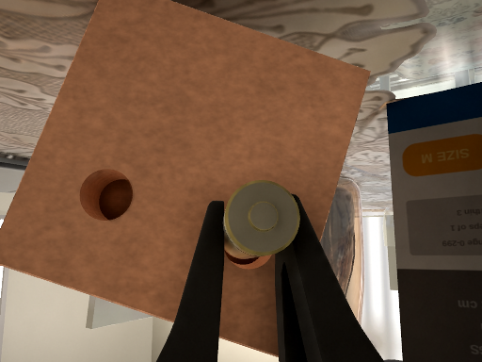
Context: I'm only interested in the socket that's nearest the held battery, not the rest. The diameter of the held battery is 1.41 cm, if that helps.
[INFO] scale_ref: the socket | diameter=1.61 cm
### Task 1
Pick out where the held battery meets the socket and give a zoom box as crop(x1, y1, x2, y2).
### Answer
crop(200, 190, 320, 310)
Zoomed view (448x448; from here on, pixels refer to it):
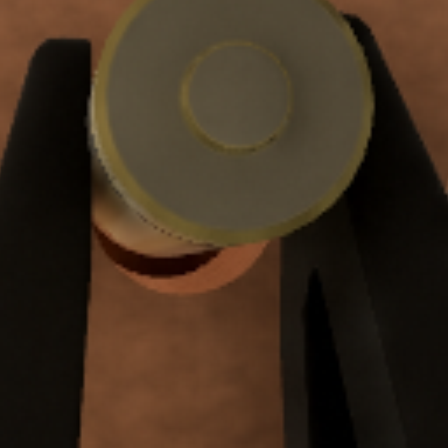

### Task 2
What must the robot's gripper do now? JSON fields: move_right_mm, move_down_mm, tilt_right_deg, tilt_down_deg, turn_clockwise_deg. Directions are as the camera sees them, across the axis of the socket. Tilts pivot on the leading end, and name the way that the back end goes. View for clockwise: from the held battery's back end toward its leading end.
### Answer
{"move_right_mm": 2.2, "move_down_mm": 2.3, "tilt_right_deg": 0, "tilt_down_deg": 4, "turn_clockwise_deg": 0}
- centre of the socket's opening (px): (183, 196)
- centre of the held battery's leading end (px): (161, 168)
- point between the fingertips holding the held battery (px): (191, 67)
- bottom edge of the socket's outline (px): (184, 294)
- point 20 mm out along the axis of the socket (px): (211, 198)
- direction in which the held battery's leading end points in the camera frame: [-0.07, 0.20, 0.98]

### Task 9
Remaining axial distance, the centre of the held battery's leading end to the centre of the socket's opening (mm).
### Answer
Can't tell exactly from nearly end-on: about 0 to 8 mm. A side view would settle it.
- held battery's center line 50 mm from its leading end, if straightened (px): (247, 157)
